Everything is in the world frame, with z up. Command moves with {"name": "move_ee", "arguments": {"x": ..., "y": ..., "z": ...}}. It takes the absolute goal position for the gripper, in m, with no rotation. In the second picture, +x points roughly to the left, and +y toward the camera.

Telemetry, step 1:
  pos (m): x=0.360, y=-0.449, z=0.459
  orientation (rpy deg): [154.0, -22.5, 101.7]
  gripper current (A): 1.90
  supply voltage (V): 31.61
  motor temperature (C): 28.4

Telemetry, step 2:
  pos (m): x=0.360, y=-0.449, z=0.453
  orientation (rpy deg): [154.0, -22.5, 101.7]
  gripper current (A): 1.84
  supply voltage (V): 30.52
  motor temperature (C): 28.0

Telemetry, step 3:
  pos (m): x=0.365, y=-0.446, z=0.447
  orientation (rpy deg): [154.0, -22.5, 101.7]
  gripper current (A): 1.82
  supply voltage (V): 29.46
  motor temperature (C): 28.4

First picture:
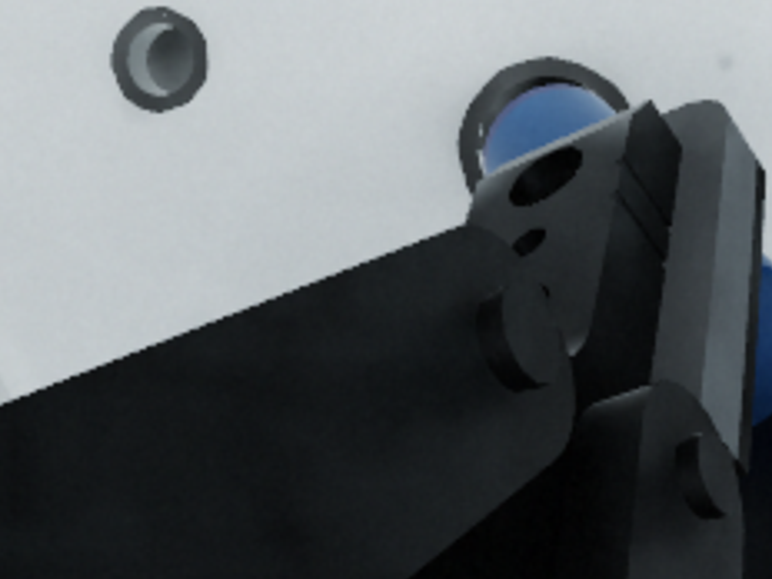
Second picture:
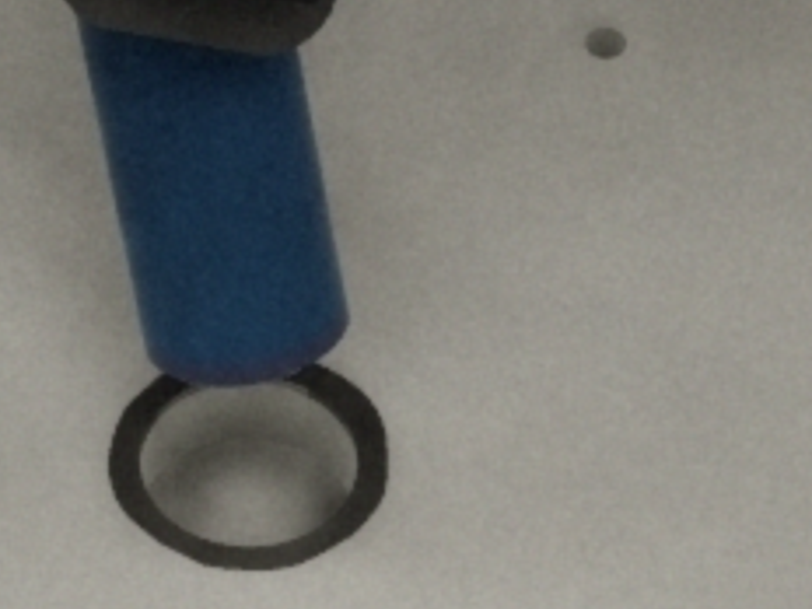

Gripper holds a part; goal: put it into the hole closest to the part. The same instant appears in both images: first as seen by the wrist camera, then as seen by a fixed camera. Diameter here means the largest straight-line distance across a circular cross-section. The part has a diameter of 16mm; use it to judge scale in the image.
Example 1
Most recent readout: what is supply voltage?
29.46 V

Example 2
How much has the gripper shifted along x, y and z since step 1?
x=0.005, y=0.003, z=-0.012

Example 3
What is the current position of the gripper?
x=0.365, y=-0.446, z=0.447
